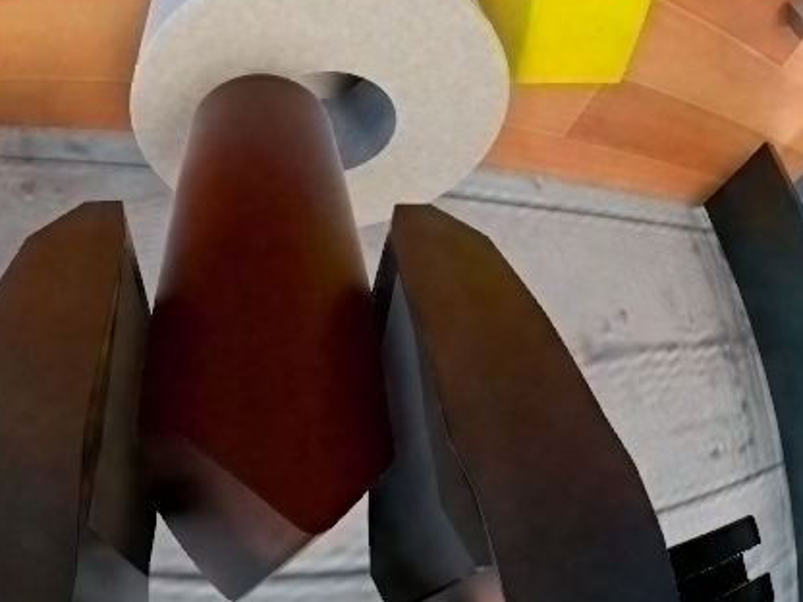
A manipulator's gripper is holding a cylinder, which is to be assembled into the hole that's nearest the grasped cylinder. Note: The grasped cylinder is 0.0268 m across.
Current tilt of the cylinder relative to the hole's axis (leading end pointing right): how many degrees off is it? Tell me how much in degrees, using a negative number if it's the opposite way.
-1

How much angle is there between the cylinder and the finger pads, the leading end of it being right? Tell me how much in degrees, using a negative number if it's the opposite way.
0

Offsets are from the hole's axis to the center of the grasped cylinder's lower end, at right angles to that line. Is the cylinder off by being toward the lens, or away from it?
Toward the lens, 5 mm.

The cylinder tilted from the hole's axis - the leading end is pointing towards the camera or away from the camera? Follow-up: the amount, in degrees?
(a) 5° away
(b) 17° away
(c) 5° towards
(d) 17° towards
b

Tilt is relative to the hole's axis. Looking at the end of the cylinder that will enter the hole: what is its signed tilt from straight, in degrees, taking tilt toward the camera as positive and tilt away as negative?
-17°

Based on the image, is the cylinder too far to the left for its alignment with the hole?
Yes

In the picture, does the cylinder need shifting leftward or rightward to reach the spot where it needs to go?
It needs shifting rightward.
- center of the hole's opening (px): (324, 127)
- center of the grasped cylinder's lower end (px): (260, 138)
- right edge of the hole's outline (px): (396, 123)
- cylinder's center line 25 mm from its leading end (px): (262, 221)
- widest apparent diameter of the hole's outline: 146 px
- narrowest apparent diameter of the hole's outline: 102 px
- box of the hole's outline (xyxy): [251, 71, 396, 174]
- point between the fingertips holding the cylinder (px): (262, 276)
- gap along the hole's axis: 6 mm
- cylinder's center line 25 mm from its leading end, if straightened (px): (262, 253)
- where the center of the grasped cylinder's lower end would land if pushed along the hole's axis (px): (259, 114)
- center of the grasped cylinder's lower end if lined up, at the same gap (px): (327, 151)
